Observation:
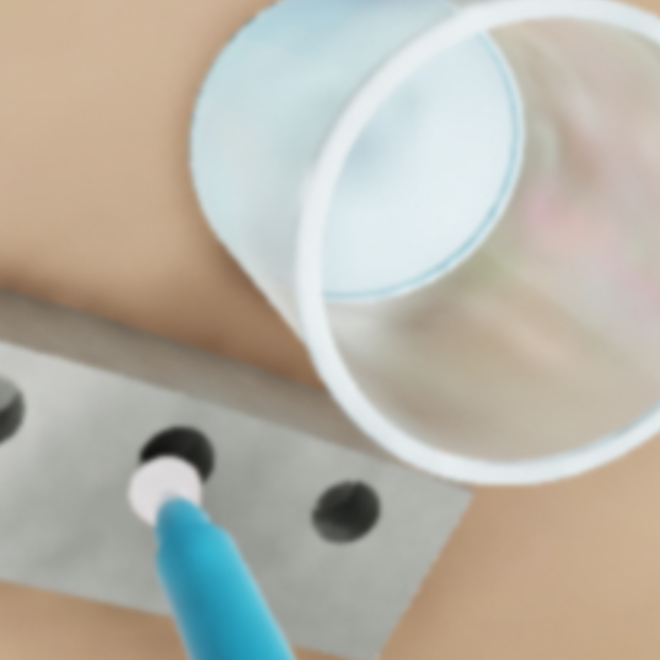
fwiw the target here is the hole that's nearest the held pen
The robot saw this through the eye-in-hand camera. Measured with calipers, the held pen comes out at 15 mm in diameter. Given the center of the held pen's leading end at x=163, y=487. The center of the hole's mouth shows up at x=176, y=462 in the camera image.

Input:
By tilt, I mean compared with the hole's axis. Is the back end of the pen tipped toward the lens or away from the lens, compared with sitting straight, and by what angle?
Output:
Toward the lens, 5°

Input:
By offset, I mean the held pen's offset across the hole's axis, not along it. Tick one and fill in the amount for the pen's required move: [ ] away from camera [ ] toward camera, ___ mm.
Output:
Away from camera, 3 mm

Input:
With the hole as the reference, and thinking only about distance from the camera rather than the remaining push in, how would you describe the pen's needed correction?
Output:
Further from the camera

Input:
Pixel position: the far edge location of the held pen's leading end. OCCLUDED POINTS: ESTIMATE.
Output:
x=175, y=514

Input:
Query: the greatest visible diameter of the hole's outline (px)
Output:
78 px

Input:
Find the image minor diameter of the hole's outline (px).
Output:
67 px

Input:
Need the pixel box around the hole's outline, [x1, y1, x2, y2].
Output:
[138, 427, 215, 495]

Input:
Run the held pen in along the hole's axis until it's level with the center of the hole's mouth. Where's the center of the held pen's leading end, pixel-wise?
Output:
x=152, y=460

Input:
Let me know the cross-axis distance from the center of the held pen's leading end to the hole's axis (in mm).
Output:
5 mm
